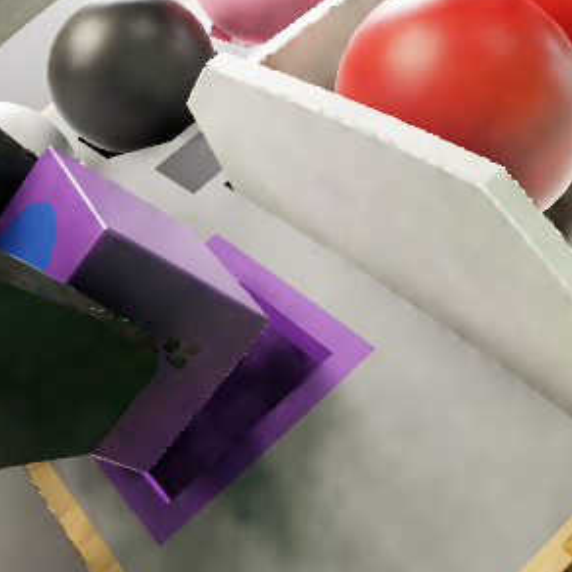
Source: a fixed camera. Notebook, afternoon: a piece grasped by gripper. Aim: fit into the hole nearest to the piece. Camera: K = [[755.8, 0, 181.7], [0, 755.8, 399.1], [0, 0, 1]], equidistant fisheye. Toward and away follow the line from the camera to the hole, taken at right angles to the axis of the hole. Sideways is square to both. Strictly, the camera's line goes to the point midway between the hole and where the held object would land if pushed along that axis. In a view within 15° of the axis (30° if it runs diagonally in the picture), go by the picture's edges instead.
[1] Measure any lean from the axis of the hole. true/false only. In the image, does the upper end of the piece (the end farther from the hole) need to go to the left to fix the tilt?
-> false
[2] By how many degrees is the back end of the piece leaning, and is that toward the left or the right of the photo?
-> 21.2°, toward the left.
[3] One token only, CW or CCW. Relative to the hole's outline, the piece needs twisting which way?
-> CCW
